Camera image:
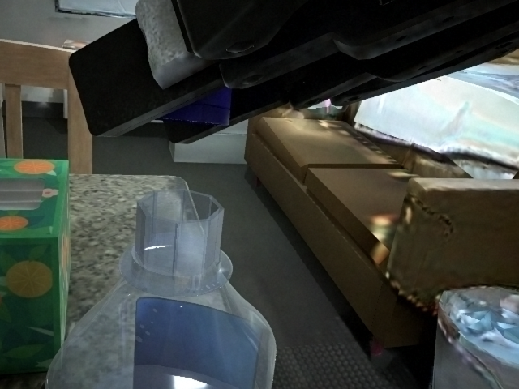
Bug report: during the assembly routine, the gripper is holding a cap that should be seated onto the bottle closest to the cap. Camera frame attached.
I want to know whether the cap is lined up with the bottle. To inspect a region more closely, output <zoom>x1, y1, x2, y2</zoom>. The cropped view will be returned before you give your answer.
<zoom>70, 70, 280, 280</zoom>
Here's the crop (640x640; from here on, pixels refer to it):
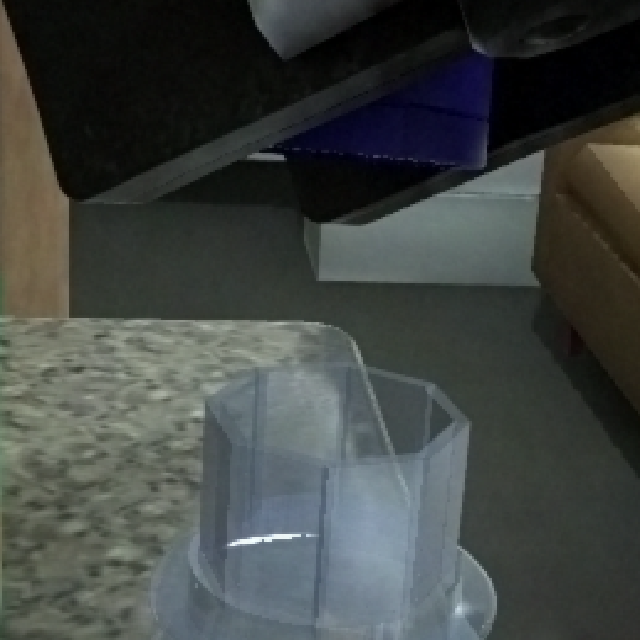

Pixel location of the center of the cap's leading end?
(318, 154)

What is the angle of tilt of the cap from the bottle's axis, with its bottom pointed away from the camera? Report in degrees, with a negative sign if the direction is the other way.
-17

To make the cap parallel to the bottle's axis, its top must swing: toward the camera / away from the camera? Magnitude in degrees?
Toward, 17°

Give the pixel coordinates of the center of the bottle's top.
(339, 410)

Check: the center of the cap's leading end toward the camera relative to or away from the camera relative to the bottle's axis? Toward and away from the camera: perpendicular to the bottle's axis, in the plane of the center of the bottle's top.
Away

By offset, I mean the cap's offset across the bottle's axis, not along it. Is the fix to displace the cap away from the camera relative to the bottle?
No

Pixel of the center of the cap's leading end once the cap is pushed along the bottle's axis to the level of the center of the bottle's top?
(303, 391)

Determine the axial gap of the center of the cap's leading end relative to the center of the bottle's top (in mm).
23 mm
